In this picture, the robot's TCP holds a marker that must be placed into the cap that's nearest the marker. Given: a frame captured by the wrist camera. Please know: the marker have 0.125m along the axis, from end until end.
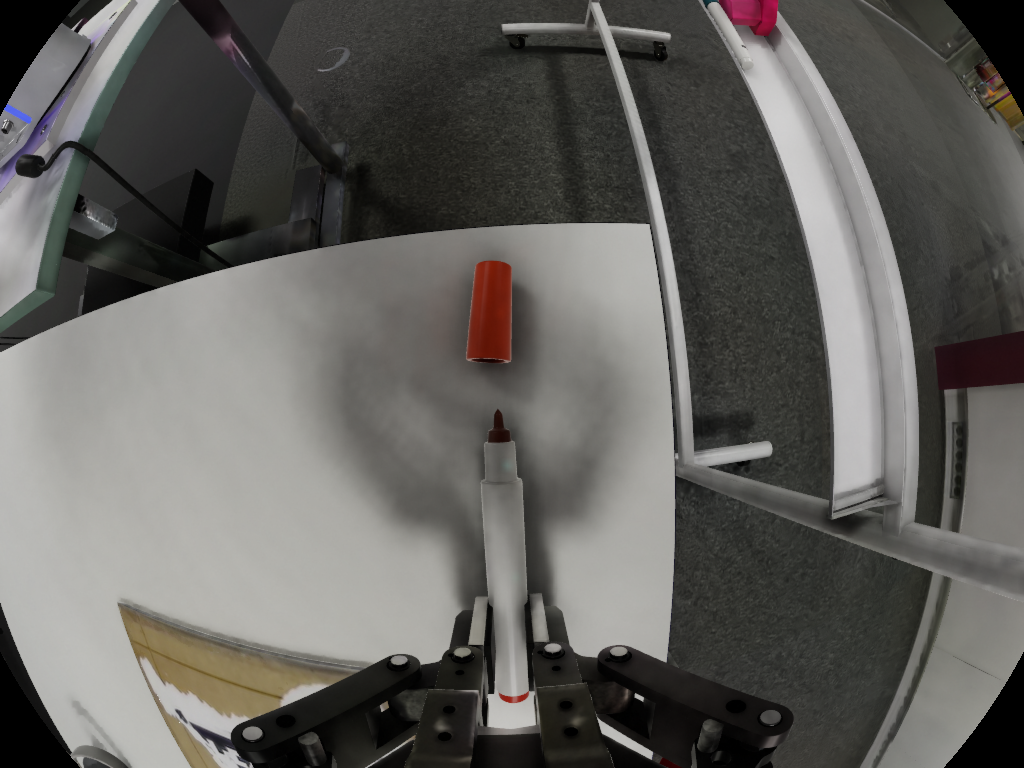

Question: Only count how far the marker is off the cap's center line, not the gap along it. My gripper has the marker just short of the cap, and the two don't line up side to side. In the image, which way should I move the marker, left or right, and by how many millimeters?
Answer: Left, 4.2 mm
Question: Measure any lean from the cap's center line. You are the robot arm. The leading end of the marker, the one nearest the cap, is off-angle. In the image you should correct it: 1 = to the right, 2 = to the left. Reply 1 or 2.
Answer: 1
